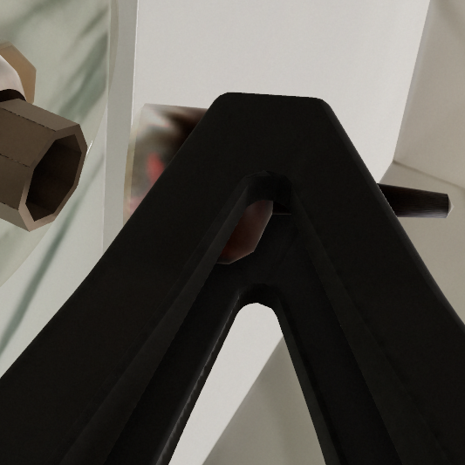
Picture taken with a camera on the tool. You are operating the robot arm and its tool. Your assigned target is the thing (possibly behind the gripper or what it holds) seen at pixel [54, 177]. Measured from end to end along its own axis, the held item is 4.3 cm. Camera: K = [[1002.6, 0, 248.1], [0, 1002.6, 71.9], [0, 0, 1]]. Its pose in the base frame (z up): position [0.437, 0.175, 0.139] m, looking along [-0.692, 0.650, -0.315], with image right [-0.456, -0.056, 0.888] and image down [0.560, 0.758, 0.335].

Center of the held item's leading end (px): [131, 178]
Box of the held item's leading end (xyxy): [118, 102, 141, 254]
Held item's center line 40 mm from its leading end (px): [429, 204]
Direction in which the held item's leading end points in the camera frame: [-1.00, -0.09, 0.01]
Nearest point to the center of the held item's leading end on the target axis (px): [117, 205]
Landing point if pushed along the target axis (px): [68, 150]
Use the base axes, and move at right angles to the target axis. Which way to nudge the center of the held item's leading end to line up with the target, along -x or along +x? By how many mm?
+x, 3.4 mm
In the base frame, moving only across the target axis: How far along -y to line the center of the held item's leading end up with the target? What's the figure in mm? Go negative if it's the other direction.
-2.2
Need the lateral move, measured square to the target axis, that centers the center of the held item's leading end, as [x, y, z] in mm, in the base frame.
[3.4, 2.2, 0.0]
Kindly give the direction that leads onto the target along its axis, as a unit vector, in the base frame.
[0.00, 0.00, -1.00]
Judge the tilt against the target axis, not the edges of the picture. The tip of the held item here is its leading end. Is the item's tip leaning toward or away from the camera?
It's leaning toward the camera.
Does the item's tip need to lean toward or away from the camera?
It needs to lean away from the camera.
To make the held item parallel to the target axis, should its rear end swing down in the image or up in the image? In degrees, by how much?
Down, 18°
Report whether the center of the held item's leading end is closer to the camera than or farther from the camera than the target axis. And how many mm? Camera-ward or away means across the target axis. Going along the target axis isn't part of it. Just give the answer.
Farther, 0.3 mm
